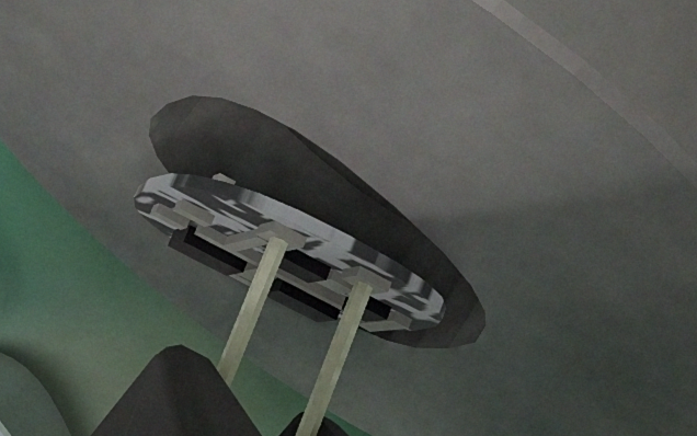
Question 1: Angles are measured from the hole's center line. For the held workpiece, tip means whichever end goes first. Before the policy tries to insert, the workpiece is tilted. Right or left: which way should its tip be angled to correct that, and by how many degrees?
Right, 12.4 degrees
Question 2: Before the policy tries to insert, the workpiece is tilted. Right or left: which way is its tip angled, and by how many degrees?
Left, 12.4 degrees
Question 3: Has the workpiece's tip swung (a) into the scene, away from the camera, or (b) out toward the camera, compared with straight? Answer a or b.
b
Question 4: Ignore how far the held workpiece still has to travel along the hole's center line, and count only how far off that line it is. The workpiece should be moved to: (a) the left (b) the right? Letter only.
b
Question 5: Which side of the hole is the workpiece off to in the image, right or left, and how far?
Left, 0.7 mm
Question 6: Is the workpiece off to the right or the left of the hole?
It's off to the left.
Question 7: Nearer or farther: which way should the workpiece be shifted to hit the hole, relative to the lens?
Farther
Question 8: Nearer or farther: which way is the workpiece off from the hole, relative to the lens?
Nearer
